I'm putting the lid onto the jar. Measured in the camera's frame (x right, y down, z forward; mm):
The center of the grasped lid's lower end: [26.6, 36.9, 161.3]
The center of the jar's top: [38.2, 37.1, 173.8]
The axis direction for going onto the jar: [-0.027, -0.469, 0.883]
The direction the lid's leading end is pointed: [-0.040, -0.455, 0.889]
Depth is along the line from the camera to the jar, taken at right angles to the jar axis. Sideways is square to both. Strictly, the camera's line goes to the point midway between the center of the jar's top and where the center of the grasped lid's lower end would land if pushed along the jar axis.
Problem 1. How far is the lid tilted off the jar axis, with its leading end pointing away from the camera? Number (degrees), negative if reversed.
1

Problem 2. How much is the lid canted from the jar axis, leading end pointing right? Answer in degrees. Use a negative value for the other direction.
-1

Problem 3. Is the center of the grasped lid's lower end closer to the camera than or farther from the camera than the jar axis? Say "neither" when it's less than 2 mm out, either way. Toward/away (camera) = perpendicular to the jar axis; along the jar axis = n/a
Closer

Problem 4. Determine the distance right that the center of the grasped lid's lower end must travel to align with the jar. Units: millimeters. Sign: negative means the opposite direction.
9.4
